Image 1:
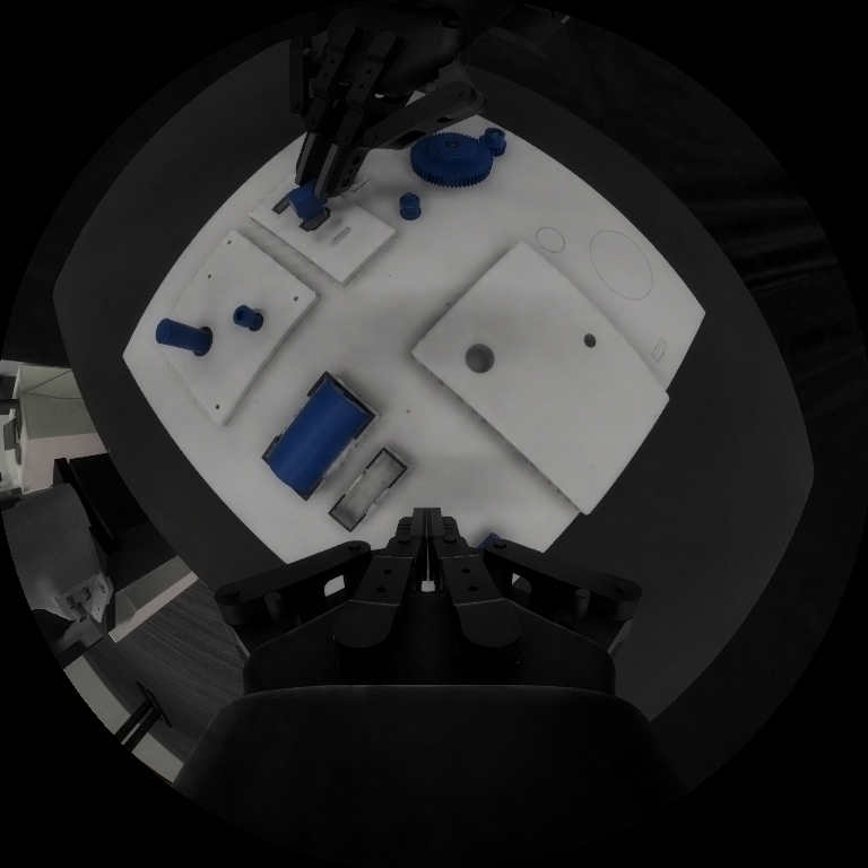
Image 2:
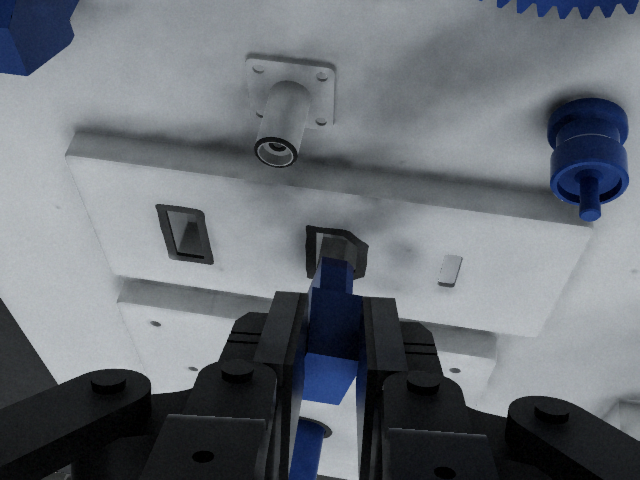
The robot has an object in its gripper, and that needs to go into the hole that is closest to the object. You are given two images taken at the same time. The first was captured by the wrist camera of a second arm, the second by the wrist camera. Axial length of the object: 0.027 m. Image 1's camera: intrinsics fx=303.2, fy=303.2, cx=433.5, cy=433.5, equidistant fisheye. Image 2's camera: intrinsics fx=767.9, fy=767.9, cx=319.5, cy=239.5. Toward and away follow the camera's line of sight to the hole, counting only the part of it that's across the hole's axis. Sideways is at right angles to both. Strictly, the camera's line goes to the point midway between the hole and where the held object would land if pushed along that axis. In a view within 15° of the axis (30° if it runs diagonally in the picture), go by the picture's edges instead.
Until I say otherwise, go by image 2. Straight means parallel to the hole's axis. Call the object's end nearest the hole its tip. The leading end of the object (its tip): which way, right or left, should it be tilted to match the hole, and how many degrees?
Right, 6°
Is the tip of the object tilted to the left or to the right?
The tip is tilted to the left.
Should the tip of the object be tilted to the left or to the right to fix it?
The tip should be tilted to the right.
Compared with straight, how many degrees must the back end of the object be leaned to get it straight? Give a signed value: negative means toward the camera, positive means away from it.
+4°
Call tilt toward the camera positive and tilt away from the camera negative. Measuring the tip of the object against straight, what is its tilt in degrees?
-4°
